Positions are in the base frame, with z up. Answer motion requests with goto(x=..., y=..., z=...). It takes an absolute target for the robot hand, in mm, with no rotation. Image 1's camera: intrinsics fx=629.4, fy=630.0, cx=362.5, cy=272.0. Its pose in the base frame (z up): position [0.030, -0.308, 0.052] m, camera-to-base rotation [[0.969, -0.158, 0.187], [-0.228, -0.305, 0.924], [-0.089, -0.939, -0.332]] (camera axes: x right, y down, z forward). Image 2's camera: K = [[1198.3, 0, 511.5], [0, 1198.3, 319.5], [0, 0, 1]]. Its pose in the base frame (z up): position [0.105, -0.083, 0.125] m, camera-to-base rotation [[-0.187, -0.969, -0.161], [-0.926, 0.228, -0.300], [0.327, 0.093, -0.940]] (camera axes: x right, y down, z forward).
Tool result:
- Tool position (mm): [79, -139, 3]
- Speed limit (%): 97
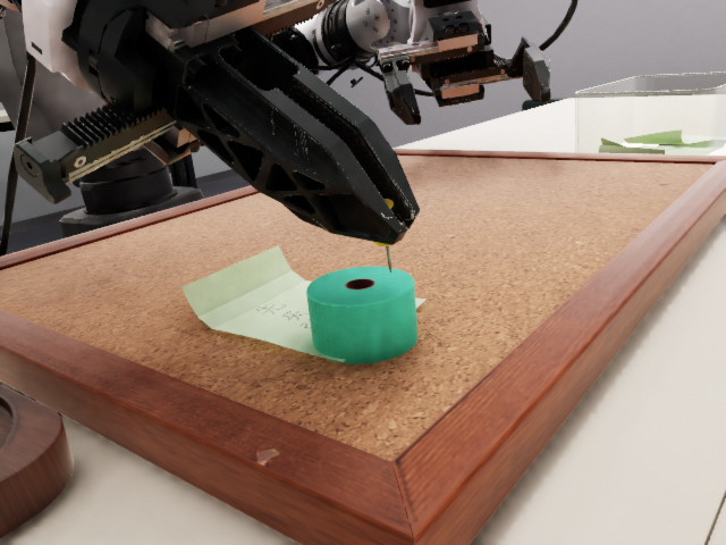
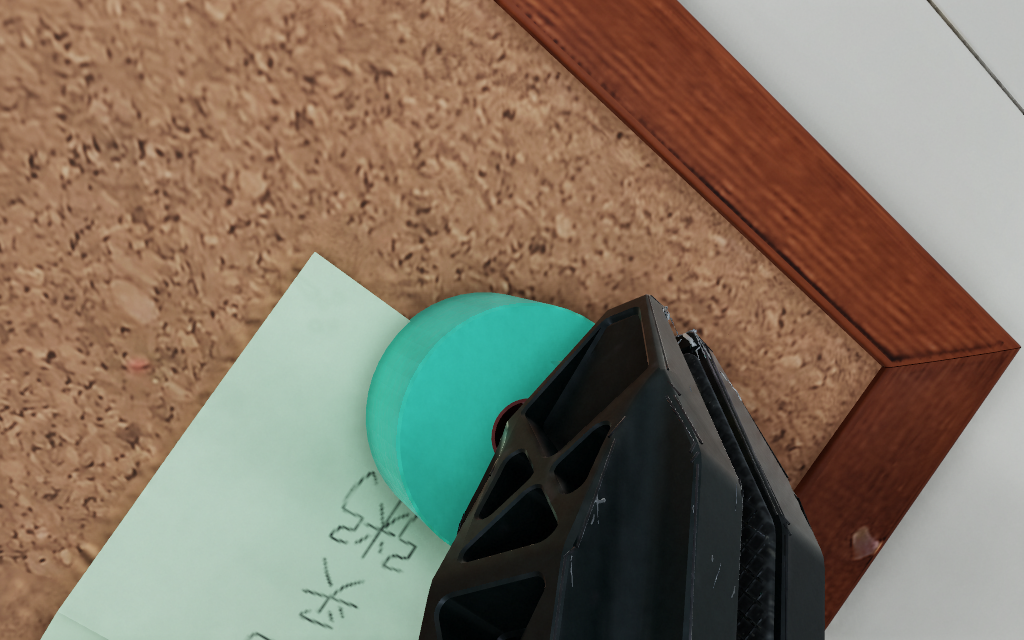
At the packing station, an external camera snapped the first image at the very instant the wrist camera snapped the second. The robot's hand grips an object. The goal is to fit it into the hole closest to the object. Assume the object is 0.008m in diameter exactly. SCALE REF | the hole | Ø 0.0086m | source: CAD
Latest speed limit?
97%
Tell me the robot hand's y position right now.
-139
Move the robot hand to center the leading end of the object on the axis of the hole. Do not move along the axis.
goto(x=70, y=-135, z=3)
